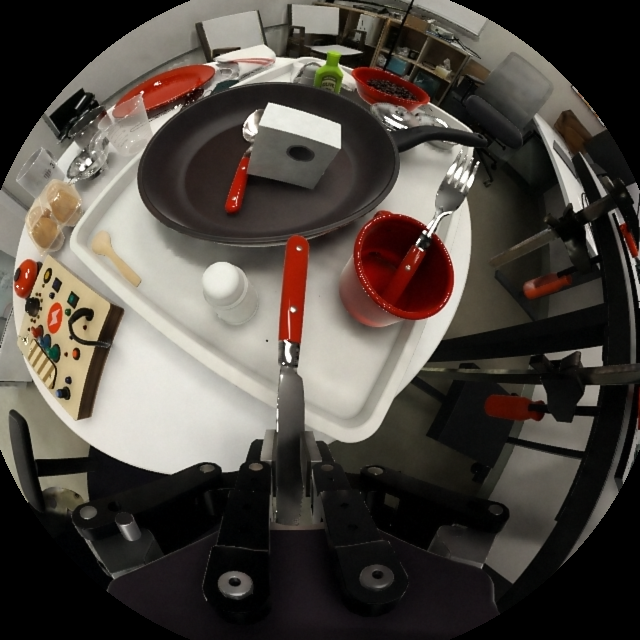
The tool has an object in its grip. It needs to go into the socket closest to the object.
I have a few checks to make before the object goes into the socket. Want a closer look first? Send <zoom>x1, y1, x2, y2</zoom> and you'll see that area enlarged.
<zoom>180, 30, 460, 310</zoom>
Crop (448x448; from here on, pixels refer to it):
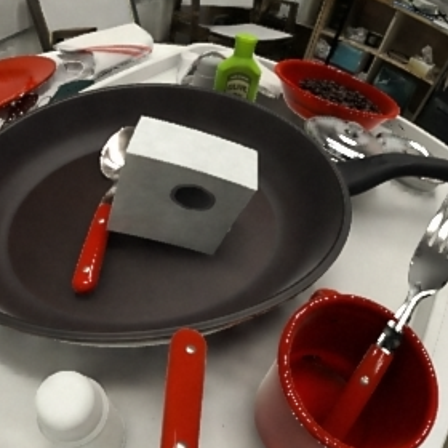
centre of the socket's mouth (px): [192, 197]
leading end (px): [189, 331]
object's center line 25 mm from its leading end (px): [186, 370]
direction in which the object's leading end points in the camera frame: [0.01, -0.90, 0.44]
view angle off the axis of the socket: 40°
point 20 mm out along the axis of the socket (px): [189, 217]
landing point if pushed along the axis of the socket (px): [205, 196]
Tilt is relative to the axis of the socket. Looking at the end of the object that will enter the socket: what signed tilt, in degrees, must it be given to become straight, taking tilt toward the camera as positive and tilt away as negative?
15°
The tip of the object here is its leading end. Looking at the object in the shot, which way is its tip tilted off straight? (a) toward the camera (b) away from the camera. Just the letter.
b
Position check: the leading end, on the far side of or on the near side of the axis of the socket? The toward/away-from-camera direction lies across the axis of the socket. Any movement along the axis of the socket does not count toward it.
near side
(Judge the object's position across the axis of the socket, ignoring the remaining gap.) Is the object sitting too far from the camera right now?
No
